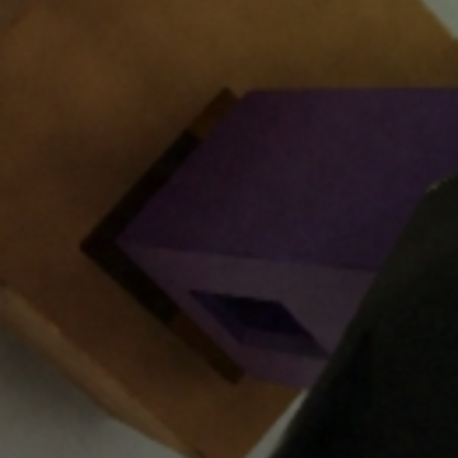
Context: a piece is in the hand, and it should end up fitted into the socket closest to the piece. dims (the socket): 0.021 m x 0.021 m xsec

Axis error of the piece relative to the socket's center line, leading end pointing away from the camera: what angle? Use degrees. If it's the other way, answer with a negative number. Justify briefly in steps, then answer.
If it were straight, the piece would be seen about 20° from end-on
It's seen about 29° from end-on
Its rear end leans 29 - 20 = 9° away from the camera, so its leading end points toward the camera
Answer: -9
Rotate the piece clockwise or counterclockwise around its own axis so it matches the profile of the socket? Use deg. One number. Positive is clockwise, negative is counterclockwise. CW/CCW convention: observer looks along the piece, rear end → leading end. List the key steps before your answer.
Across its leading end, its midline runs from [178, 308] to [302, 162]
Matched to the socket, that would run from [180, 310] to [300, 160]
So it's rolled about 2° clockwise
Answer: -2
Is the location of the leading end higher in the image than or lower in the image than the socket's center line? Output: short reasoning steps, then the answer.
Leading end at [241, 233], socket at [229, 237]
Gap along the axis ≈ 2.3 mm
Pushed straight in, it lands at [233, 232]
Its miss has a component of 6.4 px up in the image
Scale that way ≈ 10.24 px/mm
Offset = 6.4 / 10.24 = 0.6 mm
Answer: Higher
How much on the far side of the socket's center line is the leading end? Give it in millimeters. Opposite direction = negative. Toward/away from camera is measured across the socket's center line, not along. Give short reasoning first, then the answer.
Leading end at [241, 233], socket at [229, 237]
Gap along the axis ≈ 2.3 mm
Pushed straight in, it lands at [233, 232]
Its miss has a component of 2.3 px away from the camera
Scale that way ≈ 9.84 px/mm
Offset = 2.3 / 9.84 = 0.2 mm
Answer: 0.2
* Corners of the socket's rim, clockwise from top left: [225, 85], [371, 229], [233, 387], [76, 246]
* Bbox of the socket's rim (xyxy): [76, 85, 371, 387]
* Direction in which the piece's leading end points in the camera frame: [-0.66, -0.04, 0.75]
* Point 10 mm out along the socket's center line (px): [265, 246]
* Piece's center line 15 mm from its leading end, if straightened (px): [298, 247]
